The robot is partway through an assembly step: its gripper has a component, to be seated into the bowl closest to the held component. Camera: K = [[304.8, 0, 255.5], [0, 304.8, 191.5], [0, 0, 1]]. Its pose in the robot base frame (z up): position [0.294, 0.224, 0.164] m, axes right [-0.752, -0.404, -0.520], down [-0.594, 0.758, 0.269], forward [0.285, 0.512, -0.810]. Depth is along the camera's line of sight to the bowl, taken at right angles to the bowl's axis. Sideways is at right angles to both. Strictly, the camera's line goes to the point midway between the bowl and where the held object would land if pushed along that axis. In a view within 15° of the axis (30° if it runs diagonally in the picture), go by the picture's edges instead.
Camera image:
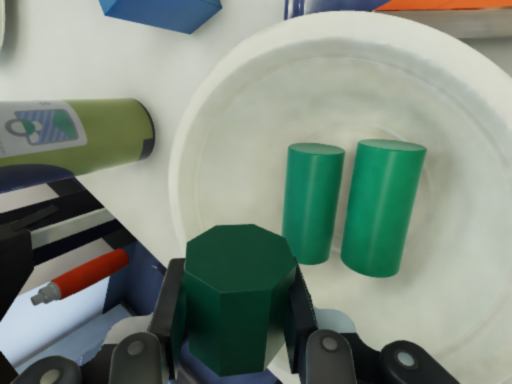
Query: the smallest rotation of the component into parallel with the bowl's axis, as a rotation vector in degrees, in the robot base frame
[6, -2, 0]
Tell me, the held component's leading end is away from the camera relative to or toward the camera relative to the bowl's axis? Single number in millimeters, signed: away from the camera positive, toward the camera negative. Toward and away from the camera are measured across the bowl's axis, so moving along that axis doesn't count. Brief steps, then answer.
Leading end at (265, 269), bowl at (307, 234)
Gap along the axis ≈ 4.9 mm
Pushed straight in, it lands at (271, 264)
Its miss has a component of 46.5 px away from the camera
Scale that way ≈ 1.89 px/mm
Offset = 46.5 / 1.89 = 24.6 mm
=> 24.6
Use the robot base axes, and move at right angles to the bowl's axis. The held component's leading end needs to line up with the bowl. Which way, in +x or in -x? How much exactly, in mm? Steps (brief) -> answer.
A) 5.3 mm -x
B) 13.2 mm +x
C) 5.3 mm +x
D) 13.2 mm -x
Move down in the image ≈ 1.6 mm, along [-0.99, 0.15, 0.00]
Move away from the camera ≈ -24.6 mm, along [0.15, 0.99, 0.00]
x: 1.6 × -0.99 + -24.6 × 0.15 = -5.3 mm
=> A
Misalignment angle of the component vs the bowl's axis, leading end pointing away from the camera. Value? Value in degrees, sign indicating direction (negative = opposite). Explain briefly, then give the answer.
Leading end at (265, 269)
30 mm back along its center line: (218, 312)
If it were straight, that would be at (223, 309)
The difference has a component of 5.8 px away from the camera
At about 1.79 px/mm, that's 5.8 / 1.79 = 3.2 mm
Its back end leans asin(3.2 / 30) = 6° that way, so its leading end points toward the camera
=> -6
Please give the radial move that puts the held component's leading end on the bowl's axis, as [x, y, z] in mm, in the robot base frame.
[-5.3, -24.0, 0.0]
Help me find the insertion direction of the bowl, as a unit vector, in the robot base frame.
[0.00, 0.00, -1.00]
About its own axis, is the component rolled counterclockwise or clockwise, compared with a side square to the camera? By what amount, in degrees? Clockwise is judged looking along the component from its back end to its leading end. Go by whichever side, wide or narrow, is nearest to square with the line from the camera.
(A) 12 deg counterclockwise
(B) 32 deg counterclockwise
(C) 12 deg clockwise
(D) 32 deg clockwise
B
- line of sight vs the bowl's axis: 33 deg
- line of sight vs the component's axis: 49 deg
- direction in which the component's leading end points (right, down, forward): [0.59, -0.32, 0.74]
